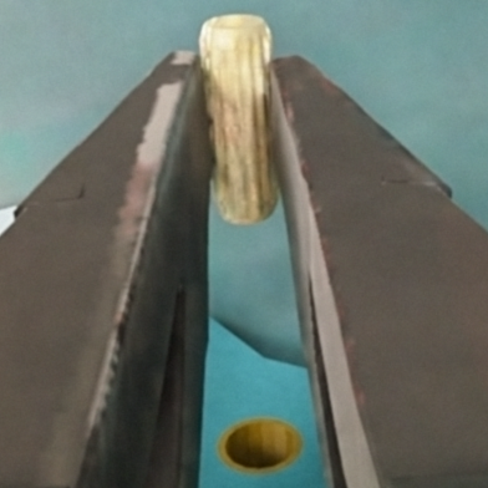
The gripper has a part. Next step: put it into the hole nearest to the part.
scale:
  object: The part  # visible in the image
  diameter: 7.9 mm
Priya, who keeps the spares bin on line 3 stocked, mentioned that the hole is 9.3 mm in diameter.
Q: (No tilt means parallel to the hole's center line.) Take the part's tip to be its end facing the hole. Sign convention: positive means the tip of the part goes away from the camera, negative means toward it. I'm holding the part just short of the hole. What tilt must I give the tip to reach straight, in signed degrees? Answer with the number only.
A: -5
